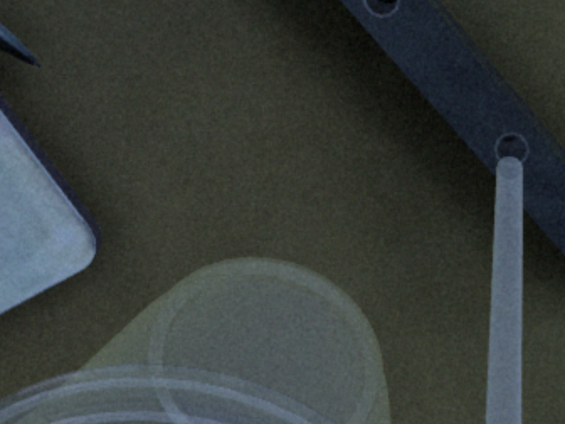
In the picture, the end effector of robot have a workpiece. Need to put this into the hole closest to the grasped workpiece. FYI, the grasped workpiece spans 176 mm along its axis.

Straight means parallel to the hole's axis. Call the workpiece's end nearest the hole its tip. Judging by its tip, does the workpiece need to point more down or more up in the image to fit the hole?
down

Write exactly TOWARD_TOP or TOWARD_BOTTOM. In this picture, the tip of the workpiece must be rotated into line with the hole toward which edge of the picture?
TOWARD_BOTTOM

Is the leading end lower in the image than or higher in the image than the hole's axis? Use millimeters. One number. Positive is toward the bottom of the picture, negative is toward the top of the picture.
3.7

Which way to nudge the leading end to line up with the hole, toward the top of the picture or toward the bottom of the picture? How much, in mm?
Up, 3.7 mm

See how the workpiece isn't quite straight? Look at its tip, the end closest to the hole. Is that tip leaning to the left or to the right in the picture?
Right

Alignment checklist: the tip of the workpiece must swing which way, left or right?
left
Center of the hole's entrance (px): (511, 149)
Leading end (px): (509, 168)
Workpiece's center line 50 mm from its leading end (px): (506, 289)
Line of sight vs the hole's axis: 12.7°

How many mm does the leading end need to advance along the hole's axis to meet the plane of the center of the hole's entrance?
Hard to tell from nearly end-on: probably 0 to 16 mm. A side view would help.
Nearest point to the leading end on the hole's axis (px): (512, 151)
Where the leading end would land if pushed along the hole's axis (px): (509, 165)
